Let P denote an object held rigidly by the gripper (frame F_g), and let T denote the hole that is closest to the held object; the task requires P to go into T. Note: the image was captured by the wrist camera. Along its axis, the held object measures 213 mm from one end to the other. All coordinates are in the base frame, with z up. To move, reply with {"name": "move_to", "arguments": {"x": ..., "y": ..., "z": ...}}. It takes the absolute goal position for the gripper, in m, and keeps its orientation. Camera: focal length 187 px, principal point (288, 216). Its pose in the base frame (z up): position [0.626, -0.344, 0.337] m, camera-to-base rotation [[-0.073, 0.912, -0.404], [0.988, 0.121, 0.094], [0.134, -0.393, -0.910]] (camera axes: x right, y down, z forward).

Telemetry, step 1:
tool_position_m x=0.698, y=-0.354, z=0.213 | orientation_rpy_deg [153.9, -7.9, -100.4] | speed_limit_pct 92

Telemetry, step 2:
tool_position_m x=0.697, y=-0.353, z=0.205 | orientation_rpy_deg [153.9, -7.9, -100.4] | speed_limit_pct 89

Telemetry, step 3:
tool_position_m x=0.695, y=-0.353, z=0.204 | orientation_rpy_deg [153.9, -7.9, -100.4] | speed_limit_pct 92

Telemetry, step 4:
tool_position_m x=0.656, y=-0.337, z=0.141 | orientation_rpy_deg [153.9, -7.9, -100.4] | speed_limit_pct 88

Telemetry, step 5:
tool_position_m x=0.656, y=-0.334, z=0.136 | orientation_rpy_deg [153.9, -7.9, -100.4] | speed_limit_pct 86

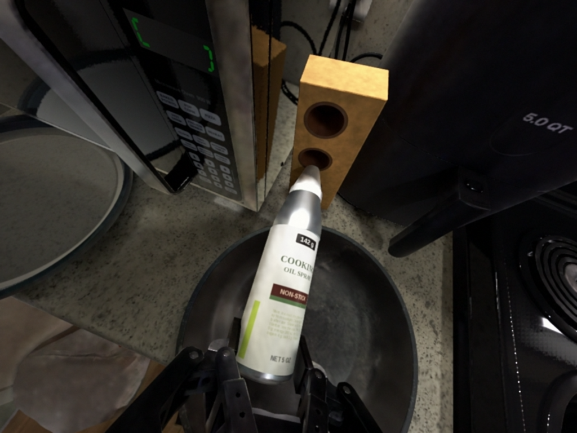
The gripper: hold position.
{"name": "move_to", "arguments": {"x": 0.656, "y": -0.334, "z": 0.136}}
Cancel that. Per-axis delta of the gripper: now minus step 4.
x=0.000, y=0.003, z=-0.005
